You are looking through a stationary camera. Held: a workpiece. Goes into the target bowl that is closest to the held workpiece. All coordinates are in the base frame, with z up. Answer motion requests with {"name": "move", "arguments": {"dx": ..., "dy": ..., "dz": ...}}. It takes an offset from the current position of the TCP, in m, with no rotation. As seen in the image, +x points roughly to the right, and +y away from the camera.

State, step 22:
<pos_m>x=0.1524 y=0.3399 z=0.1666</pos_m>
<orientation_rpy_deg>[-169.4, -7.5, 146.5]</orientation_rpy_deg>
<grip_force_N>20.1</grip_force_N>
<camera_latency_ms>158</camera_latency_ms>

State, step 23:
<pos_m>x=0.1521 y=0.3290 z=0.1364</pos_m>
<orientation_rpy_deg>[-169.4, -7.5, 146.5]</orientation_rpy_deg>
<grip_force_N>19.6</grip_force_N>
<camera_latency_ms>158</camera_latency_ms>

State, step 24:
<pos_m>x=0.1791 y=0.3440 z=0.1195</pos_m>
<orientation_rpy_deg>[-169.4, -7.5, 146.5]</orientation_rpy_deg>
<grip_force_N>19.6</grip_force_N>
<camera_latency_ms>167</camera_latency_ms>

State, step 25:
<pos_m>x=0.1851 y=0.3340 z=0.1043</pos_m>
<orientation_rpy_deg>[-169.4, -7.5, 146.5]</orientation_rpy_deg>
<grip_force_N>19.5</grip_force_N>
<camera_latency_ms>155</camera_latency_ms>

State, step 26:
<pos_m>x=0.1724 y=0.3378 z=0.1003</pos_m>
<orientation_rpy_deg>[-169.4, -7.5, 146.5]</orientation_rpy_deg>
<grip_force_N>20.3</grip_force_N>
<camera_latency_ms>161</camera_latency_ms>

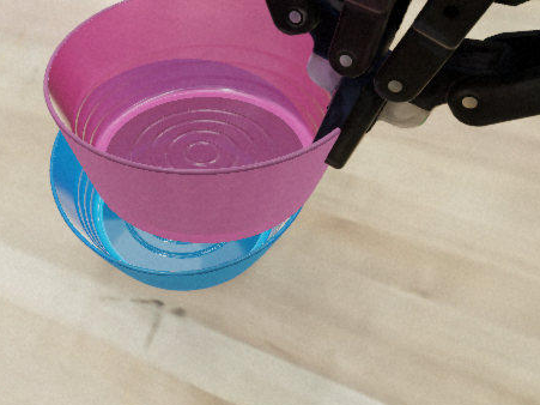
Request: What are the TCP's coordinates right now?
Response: x=0.1724 y=0.3378 z=0.1003

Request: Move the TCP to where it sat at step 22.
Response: {"name": "move", "arguments": {"dx": -0.0200, "dy": 0.0021, "dz": 0.0663}}

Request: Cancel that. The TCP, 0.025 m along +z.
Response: {"name": "move", "arguments": {"dx": 0.0000, "dy": 0.0000, "dz": 0.0250}}
